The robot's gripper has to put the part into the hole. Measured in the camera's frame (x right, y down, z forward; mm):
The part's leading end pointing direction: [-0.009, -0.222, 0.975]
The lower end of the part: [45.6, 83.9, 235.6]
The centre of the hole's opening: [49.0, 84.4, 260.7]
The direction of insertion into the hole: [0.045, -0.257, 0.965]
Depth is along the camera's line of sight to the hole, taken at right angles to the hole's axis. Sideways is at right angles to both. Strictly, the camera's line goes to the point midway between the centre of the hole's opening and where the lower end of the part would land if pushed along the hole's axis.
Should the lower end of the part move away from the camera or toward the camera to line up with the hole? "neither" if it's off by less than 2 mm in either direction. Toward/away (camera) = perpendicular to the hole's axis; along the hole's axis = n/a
away
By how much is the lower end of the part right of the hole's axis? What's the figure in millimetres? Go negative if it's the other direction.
-0.6
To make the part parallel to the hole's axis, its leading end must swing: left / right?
right
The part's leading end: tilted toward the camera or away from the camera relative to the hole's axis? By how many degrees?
away, 1.3°
